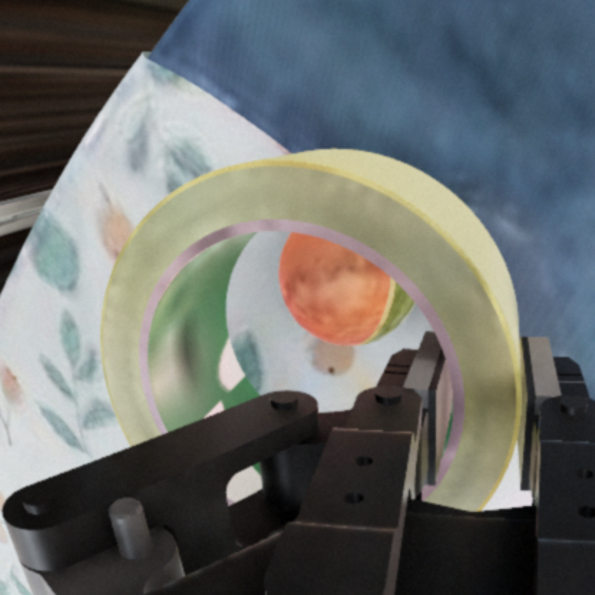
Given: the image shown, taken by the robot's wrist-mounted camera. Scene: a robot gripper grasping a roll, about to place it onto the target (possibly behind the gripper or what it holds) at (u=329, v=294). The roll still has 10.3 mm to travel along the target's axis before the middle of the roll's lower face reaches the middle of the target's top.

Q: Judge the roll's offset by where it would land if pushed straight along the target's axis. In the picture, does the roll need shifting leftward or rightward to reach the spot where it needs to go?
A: It needs shifting leftward.
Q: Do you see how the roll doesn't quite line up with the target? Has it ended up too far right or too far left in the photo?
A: It's ended up too far right.
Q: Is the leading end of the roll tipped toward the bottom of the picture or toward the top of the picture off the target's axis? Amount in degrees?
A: 1 deg down
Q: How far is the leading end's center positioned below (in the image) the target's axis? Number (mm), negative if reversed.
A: +6.8
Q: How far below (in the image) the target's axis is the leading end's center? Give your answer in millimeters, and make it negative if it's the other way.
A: +6.8
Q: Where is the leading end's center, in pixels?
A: [340, 327]
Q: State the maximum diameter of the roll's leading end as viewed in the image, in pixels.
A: 347
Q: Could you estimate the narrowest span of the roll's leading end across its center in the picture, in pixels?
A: 315
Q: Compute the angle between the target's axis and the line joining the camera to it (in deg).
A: 24
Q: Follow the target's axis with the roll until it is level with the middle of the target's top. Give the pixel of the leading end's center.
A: [349, 316]
